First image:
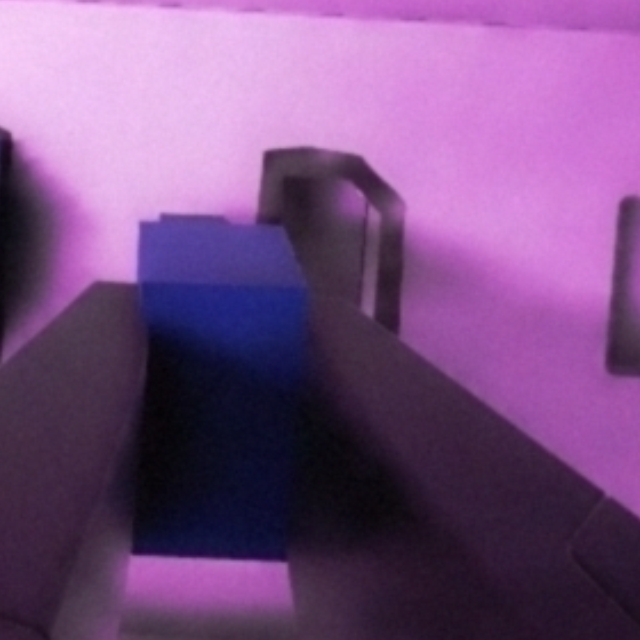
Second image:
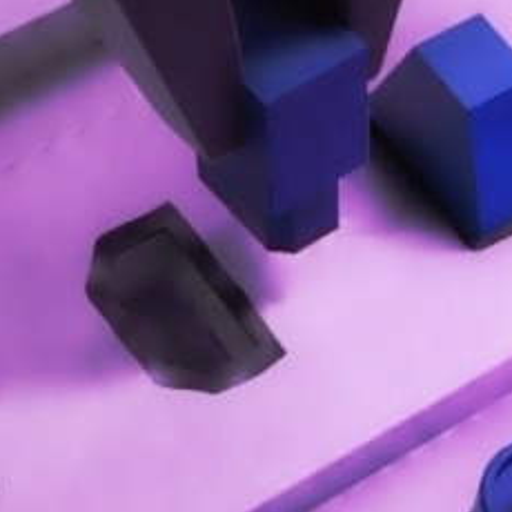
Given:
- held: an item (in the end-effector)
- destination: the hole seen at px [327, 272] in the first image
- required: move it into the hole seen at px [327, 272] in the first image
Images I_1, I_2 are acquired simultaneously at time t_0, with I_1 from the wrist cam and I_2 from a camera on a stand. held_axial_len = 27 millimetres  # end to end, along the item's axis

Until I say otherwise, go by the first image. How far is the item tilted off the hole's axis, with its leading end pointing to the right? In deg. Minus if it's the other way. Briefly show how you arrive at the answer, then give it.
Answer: Leading end at (198, 303)
20 mm back along its center line: (212, 388)
If it were straight, that would be at (207, 357)
The difference has a component of 4.8 px to the right
At about 13.19 px/mm, that's 4.8 / 13.19 = 0.4 mm
Its back end leans asin(0.4 / 20) = 1° that way, so its leading end points to the left
Answer: -1
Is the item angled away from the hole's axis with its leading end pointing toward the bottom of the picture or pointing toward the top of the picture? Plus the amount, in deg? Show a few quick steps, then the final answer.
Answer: Leading end at (198, 303)
20 mm back along its center line: (212, 388)
If it were straight, that would be at (207, 357)
The difference has a component of 32.0 px toward the bottom of the picture
At about 12.92 px/mm, that's 32.0 / 12.92 = 2.5 mm
Its back end leans asin(2.5 / 20) = 7° that way, so its leading end points toward the top of the picture
Answer: up, 7°
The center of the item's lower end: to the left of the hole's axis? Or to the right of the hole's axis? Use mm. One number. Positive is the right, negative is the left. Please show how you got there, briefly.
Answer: Leading end at (198, 303), hole at (327, 272)
Gap along the axis ≈ 7.9 mm
Pushed straight in, it lands at (195, 286)
Its miss has a component of 131.3 px to the left
Scale that way ≈ 10.55 px/mm
Offset = 131.3 / 10.55 = 12.4 mm
Answer: -12.4
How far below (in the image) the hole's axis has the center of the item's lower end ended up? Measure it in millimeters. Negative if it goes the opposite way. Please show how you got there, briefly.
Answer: Leading end at (198, 303), hole at (327, 272)
Gap along the axis ≈ 7.9 mm
Pushed straight in, it lands at (195, 286)
Its miss has a component of 15.4 px toward the bottom of the picture
Scale that way ≈ 10.36 px/mm
Offset = 15.4 / 10.36 = 1.5 mm
Answer: 1.5
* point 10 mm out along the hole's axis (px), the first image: (341, 293)
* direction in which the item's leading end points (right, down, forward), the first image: [0.04, -0.20, 0.98]
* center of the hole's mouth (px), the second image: (174, 305)
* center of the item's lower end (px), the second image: (262, 196)
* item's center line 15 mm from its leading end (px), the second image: (256, 97)
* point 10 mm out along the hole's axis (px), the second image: (175, 252)
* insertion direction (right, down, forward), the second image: [-0.04, 0.48, 0.88]
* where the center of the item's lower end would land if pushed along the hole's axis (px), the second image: (259, 238)
